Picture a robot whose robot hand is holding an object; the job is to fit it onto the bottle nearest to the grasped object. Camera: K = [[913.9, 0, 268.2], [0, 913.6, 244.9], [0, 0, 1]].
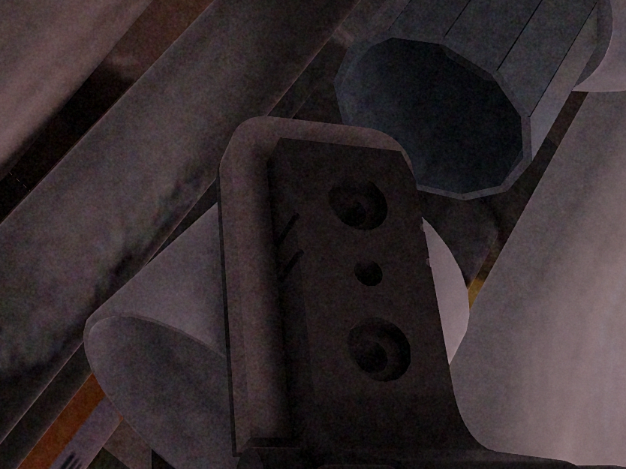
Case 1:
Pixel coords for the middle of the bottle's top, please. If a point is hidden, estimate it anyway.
(428, 120)

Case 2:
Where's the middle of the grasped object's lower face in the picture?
(349, 262)

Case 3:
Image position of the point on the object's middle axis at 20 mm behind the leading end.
(271, 362)

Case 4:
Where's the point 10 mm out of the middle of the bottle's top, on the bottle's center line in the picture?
(401, 162)

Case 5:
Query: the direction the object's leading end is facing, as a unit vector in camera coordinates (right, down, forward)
[0.56, -0.65, 0.52]

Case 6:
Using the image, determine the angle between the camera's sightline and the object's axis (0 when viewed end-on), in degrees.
56

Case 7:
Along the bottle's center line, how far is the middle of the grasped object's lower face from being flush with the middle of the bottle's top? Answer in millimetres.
29.7 mm

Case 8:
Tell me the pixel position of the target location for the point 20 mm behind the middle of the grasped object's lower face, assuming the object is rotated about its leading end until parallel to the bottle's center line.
(277, 370)

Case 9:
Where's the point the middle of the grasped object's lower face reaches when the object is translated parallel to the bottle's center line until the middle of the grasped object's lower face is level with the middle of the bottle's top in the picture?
(436, 128)

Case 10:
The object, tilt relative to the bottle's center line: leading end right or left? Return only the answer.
right

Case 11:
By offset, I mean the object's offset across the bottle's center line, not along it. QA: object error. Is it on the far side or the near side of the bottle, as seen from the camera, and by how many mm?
Far side, 0.6 mm

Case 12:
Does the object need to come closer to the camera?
Yes.

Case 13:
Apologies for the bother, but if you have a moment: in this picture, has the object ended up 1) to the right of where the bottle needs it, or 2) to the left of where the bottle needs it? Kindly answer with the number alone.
1

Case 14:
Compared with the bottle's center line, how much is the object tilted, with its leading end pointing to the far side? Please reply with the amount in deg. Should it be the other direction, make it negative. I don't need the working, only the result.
2

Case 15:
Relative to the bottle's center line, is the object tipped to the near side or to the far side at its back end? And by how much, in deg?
2° to the near side
